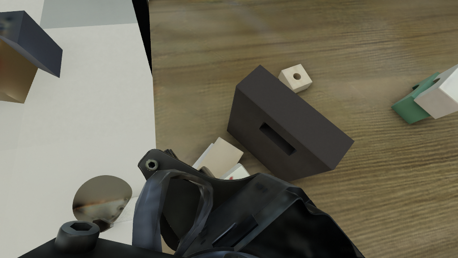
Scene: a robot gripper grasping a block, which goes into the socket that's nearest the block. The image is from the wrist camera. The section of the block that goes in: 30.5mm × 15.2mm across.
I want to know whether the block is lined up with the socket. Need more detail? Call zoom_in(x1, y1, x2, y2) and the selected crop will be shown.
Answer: zoom_in(210, 70, 340, 200)
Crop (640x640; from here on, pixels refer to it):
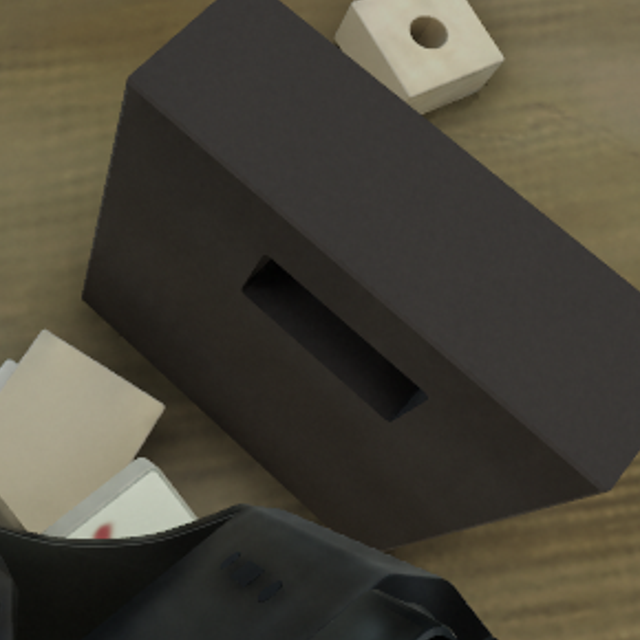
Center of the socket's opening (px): (328, 340)
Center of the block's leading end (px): (211, 533)
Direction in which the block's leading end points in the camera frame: [0.77, -0.63, 0.10]

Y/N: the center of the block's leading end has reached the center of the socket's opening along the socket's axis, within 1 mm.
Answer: No
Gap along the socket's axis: 34 mm
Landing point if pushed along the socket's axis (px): (351, 375)

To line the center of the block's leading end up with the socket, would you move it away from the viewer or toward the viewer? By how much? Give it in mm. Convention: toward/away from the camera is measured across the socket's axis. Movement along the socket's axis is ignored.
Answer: Toward, 5 mm

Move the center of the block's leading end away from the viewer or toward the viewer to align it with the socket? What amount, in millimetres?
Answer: Toward, 5 mm

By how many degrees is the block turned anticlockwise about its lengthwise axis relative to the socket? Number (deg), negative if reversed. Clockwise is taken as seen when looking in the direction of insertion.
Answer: -11

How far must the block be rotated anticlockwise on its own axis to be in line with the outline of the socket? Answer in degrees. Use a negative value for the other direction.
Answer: +11

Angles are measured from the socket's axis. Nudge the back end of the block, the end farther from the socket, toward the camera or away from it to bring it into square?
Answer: Toward the camera

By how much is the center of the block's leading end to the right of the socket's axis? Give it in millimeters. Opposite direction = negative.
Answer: +6

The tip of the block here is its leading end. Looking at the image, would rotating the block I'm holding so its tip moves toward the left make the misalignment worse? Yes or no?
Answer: No

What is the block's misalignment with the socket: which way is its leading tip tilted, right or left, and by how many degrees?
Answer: Right, 7 degrees
